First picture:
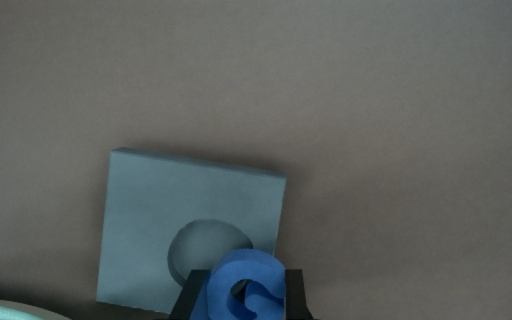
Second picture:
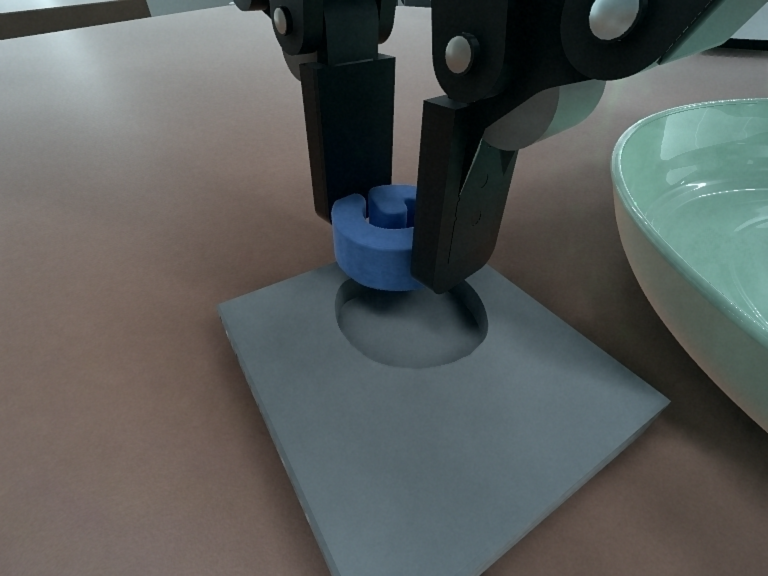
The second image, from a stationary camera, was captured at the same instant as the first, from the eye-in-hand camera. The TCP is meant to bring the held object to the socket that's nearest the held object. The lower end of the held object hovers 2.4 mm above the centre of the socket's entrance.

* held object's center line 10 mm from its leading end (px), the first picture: (246, 295)
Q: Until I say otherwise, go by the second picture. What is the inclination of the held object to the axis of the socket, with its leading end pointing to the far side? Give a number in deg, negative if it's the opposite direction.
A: -1.2
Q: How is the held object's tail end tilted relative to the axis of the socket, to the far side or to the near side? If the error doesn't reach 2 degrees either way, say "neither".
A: neither
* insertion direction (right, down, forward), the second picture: [0.00, 0.75, 0.66]
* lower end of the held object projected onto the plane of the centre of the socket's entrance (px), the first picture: (248, 280)
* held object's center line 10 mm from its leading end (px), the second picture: (394, 220)
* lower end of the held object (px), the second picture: (393, 253)
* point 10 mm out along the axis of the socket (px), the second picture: (410, 275)
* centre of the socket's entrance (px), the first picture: (210, 258)
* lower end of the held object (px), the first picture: (248, 283)
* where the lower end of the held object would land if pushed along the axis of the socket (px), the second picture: (393, 260)
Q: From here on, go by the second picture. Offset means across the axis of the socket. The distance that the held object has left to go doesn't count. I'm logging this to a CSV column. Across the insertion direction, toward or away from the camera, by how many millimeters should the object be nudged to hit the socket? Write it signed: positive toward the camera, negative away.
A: 17.9
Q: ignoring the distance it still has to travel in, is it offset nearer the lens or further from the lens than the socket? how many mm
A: further from the lens, 17.9 mm
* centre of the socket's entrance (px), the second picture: (408, 308)
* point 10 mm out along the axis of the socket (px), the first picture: (206, 268)
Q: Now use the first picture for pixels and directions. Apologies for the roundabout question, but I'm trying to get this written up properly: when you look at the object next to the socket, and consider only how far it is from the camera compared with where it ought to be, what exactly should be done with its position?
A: Move it closer to the camera
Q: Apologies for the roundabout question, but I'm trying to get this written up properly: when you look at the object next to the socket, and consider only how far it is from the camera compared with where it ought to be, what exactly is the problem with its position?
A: It's too far from the camera
